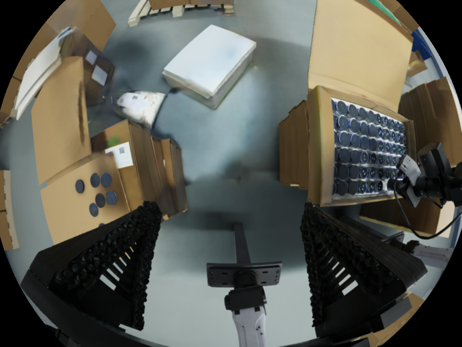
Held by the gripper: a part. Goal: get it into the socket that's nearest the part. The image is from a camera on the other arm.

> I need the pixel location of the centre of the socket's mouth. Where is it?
[383, 185]

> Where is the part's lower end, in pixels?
[389, 183]

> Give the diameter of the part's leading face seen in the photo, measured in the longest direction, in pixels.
11

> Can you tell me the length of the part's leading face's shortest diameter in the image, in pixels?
6

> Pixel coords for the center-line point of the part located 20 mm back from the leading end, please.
[393, 184]

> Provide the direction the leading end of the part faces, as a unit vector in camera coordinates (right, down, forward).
[0.02, -0.17, 0.99]

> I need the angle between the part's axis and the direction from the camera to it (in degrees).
55

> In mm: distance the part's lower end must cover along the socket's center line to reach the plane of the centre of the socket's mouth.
Unclear at this size: roughly 0 to 32 mm. A closer look would help.

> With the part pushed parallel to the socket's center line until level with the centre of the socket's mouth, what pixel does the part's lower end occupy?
[384, 182]

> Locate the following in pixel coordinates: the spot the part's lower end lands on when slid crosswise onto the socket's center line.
[388, 186]
